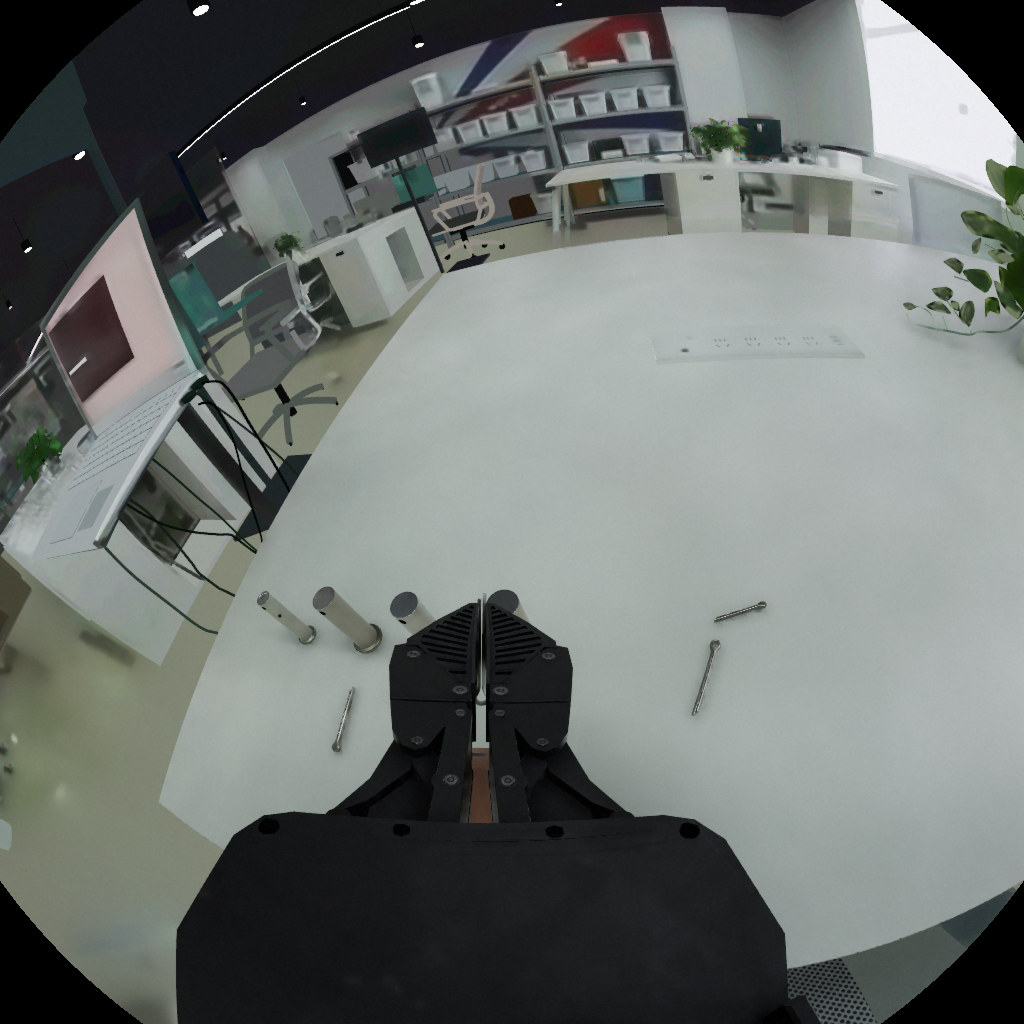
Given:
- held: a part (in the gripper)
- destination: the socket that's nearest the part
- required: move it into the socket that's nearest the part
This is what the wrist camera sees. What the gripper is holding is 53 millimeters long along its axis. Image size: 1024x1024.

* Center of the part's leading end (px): (481, 705)
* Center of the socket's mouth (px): (475, 754)
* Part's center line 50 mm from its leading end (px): (481, 600)
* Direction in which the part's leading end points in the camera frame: [-0.01, 0.98, -0.18]
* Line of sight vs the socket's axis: 72°
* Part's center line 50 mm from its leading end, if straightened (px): (482, 600)
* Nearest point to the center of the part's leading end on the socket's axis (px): (475, 705)

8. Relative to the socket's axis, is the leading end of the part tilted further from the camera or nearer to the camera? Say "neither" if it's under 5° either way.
neither

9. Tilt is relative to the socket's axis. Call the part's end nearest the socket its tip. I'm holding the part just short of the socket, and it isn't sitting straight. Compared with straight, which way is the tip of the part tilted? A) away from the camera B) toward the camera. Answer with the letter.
A

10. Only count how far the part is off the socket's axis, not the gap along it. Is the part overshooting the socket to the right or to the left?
right

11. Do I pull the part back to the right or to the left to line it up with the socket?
left
